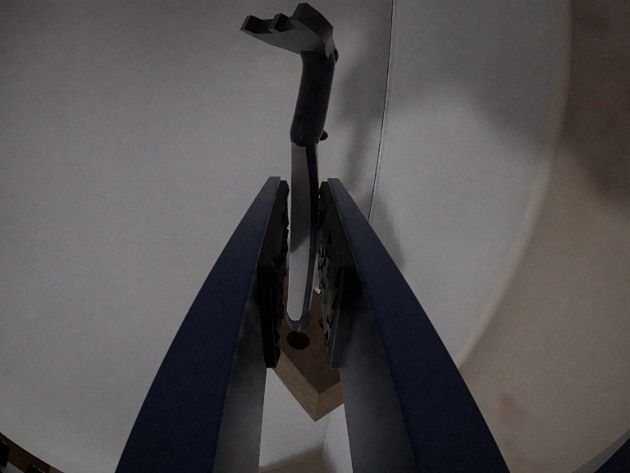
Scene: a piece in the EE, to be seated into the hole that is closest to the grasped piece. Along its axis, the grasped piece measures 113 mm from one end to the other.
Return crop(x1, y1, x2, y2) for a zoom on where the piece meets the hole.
crop(220, 210, 370, 360)
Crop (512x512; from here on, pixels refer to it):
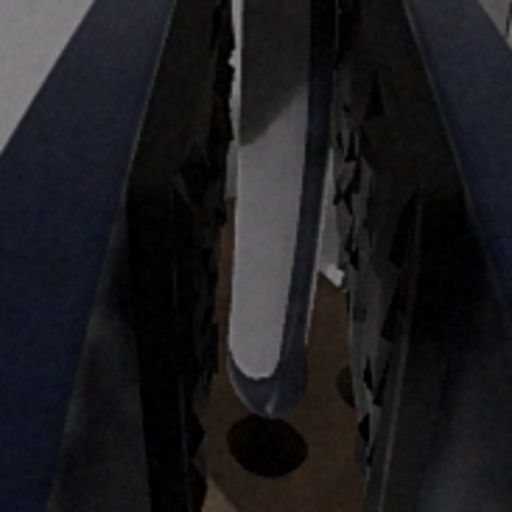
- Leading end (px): x=267, y=393
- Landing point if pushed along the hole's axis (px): x=266, y=444
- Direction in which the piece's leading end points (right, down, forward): [-0.06, 0.79, 0.60]
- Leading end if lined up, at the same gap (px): x=267, y=393
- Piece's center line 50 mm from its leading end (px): x=279, y=82
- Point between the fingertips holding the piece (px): x=283, y=23
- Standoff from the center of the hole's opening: 11 mm
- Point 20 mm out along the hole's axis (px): x=268, y=343

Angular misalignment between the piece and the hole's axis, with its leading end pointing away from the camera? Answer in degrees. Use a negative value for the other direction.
7.6

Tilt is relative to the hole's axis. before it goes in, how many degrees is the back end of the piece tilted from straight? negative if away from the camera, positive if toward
+7.6°
